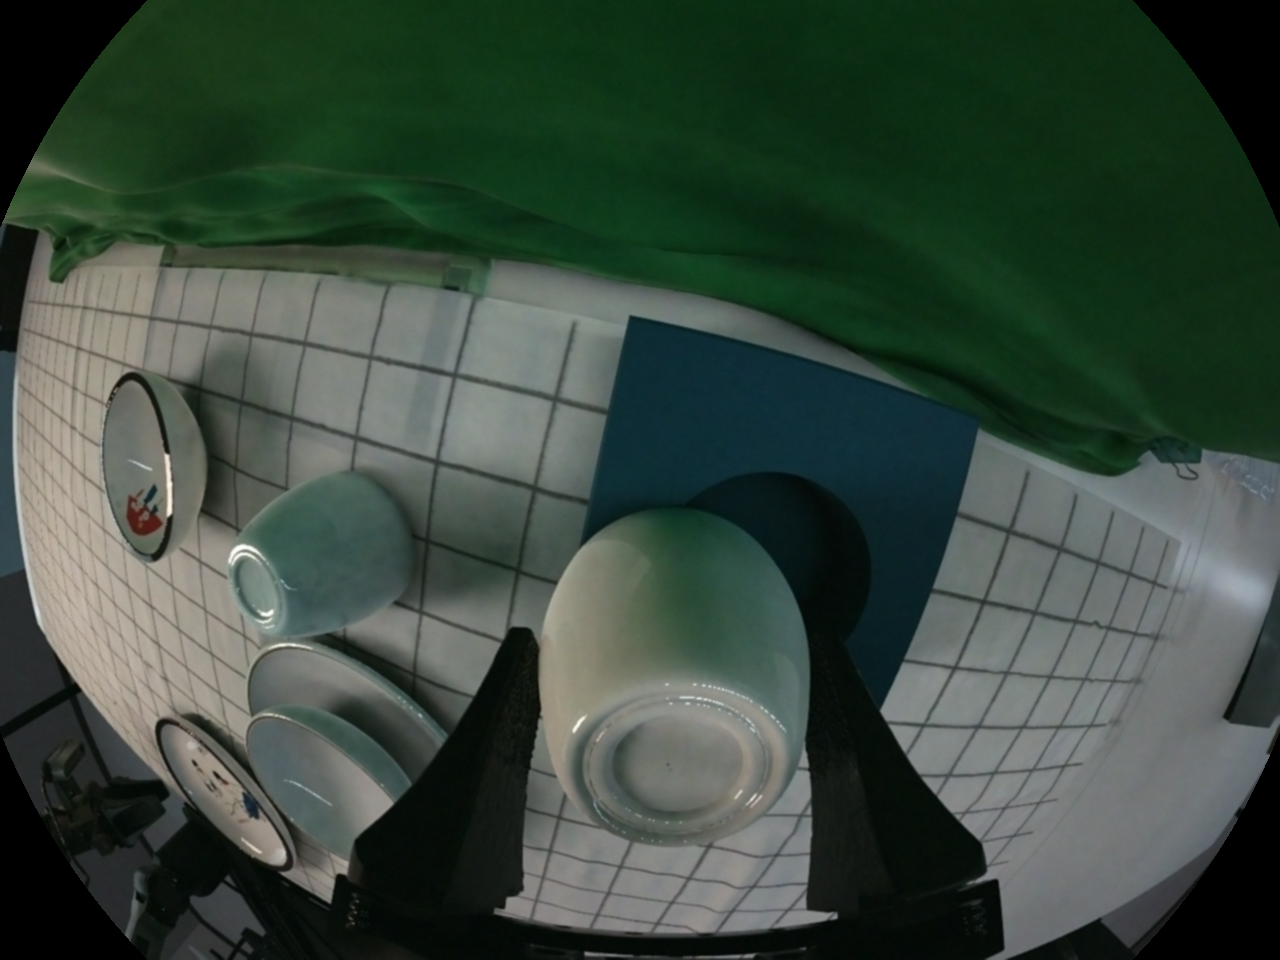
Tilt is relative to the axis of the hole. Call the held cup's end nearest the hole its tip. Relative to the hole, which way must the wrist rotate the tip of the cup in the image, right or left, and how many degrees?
Right, 2 degrees
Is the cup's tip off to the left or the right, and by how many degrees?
The left, 2°
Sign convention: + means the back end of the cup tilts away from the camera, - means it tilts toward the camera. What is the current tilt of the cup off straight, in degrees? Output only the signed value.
-4
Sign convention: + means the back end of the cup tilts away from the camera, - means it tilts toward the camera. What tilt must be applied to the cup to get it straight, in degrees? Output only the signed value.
+4
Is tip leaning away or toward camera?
away
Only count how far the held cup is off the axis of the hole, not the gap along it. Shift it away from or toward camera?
Toward
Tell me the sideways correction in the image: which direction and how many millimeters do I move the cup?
Right, 31.1 mm
